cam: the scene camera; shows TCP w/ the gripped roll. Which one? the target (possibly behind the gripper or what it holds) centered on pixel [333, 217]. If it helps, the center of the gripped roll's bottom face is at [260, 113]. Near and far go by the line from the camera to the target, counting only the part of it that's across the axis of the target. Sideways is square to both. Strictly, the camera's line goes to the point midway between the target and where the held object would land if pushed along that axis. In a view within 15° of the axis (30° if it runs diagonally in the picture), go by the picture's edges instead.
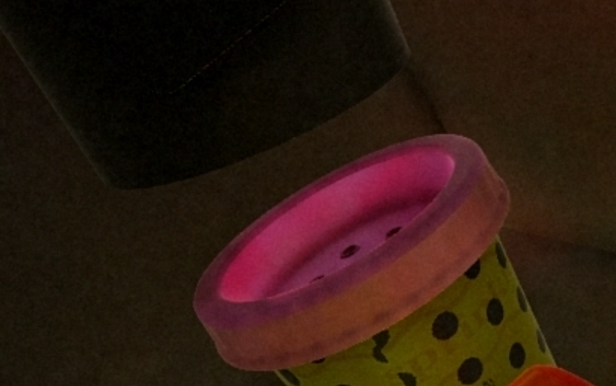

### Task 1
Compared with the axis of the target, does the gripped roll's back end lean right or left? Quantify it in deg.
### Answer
Right, 5 deg
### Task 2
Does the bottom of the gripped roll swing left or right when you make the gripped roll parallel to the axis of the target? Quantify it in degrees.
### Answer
Right, 5 deg
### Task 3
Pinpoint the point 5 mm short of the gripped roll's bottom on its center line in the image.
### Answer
[242, 79]
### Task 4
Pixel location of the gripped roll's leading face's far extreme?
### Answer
[244, 87]
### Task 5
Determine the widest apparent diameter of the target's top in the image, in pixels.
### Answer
330 px
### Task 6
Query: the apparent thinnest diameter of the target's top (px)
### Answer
101 px
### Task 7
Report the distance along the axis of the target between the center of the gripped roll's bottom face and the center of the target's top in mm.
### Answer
17.7 mm
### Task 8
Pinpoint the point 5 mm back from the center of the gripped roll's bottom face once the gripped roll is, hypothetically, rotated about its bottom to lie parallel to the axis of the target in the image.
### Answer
[239, 80]
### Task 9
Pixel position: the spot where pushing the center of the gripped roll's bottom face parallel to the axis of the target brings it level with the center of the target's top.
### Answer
[329, 220]
